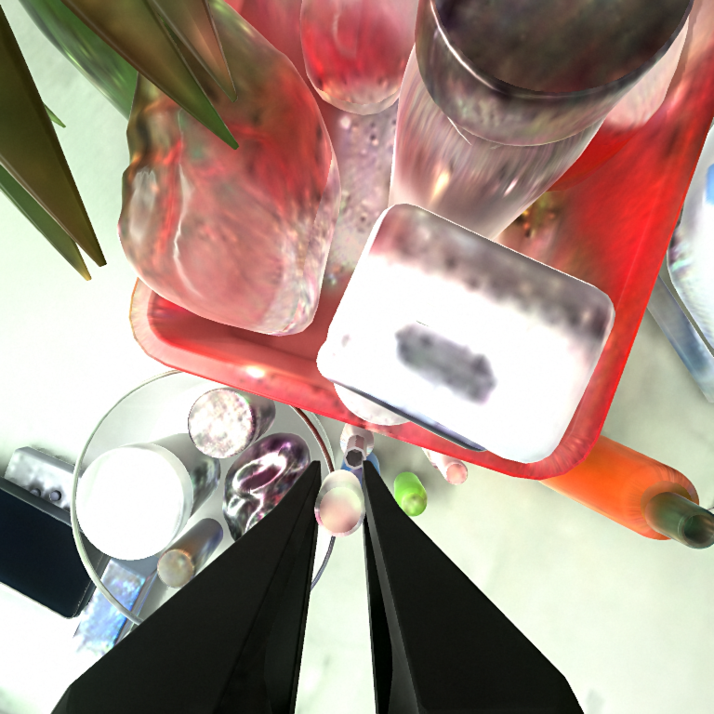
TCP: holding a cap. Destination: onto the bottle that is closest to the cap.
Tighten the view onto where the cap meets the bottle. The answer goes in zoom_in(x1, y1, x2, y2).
zoom_in(280, 440, 450, 610)
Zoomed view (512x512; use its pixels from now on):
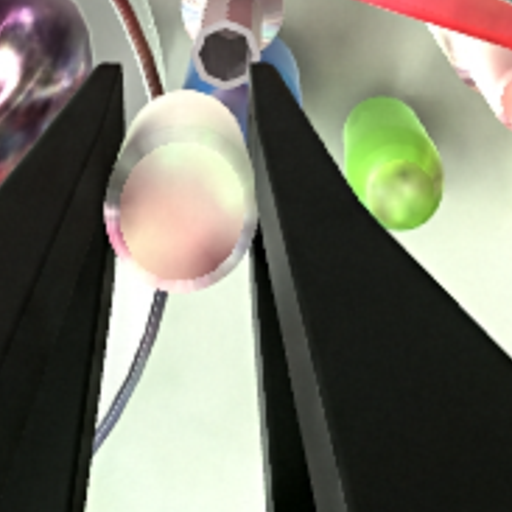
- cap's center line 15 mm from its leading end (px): (183, 182)
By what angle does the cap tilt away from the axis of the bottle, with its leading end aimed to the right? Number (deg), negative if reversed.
-3
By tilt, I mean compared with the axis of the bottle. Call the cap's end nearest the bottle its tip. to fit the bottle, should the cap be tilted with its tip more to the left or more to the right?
right
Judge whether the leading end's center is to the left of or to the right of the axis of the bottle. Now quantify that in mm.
3.7 mm left
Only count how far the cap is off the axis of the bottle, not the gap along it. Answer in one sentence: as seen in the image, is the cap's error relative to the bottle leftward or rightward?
Its error is leftward.
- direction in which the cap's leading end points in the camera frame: [-0.05, 0.25, 0.97]
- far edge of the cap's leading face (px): (173, 220)
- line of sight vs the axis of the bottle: 20°
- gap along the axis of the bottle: 35.3 mm
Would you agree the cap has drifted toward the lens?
No
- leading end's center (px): (184, 153)
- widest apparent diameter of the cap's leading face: 133 px
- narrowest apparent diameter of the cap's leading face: 121 px
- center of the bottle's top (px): (225, 54)
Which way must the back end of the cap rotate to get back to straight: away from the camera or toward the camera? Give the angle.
Away from the camera, 14°
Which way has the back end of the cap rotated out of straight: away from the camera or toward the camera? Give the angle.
Toward the camera, 14°
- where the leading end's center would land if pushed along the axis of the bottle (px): (204, 60)
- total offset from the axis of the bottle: 4.0 mm
